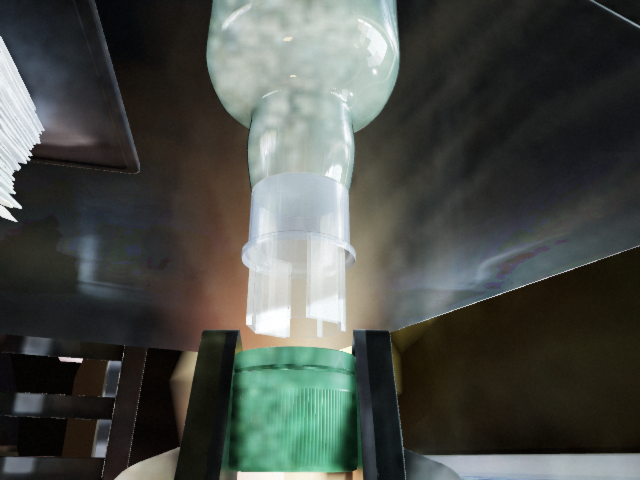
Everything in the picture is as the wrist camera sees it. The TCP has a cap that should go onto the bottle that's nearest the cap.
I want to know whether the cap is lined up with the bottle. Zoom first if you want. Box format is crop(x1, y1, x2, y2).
crop(150, 210, 420, 480)
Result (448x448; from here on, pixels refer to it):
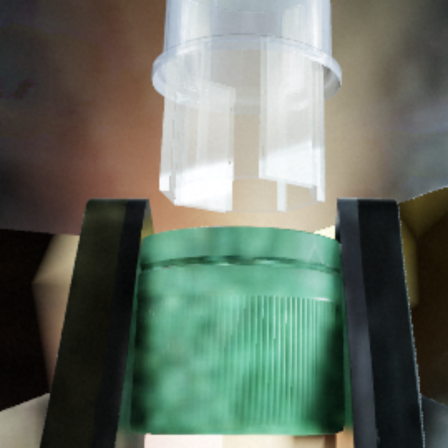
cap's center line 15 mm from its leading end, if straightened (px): (237, 376)
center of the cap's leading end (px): (240, 246)
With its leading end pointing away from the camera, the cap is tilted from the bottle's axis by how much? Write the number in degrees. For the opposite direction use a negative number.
0
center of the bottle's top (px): (244, 195)
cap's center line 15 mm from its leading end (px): (237, 376)
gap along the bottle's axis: 5.7 mm
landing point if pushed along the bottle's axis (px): (241, 200)
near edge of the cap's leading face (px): (241, 225)
